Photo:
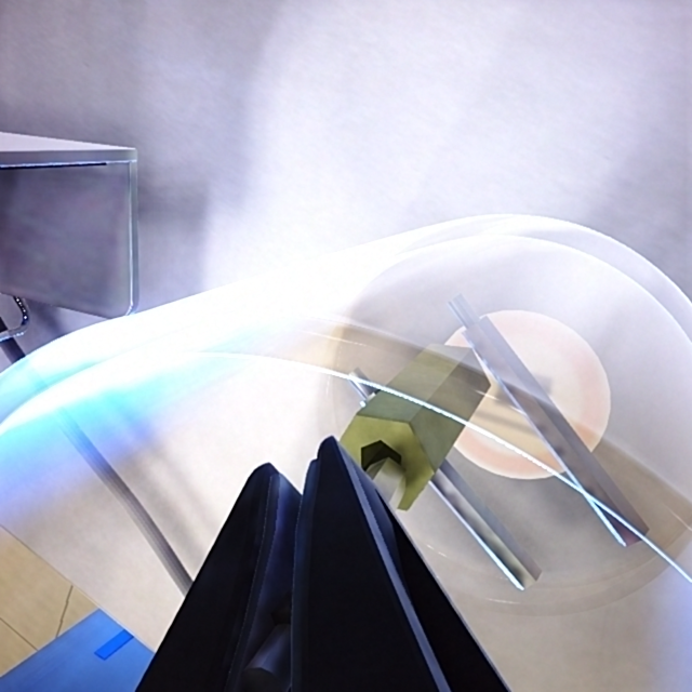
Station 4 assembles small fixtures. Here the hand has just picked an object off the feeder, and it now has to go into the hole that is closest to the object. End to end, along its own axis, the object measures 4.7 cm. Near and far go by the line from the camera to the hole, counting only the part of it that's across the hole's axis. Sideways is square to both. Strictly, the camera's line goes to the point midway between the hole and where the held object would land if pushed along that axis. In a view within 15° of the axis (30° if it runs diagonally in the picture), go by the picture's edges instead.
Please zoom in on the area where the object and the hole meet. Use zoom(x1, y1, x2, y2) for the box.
zoom(340, 380, 470, 510)
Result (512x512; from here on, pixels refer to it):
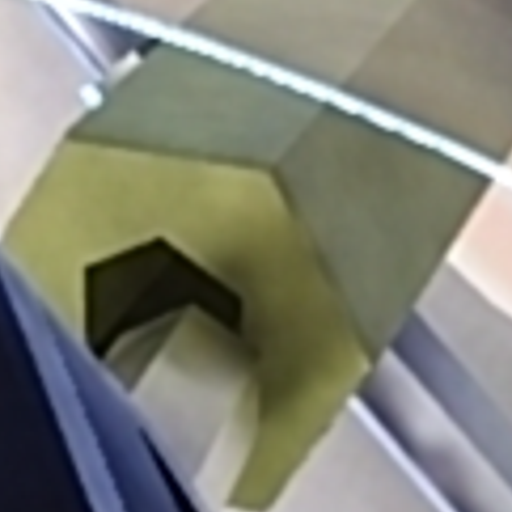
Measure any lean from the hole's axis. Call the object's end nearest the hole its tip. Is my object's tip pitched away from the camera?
Yes.
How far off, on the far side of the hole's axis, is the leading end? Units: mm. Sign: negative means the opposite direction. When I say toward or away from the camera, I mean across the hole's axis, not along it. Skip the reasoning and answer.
0.2
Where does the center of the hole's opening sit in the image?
[162, 328]
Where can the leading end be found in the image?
[189, 384]
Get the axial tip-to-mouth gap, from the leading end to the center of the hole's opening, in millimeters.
1.2
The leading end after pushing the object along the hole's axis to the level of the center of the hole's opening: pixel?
[201, 368]
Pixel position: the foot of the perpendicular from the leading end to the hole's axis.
[149, 343]
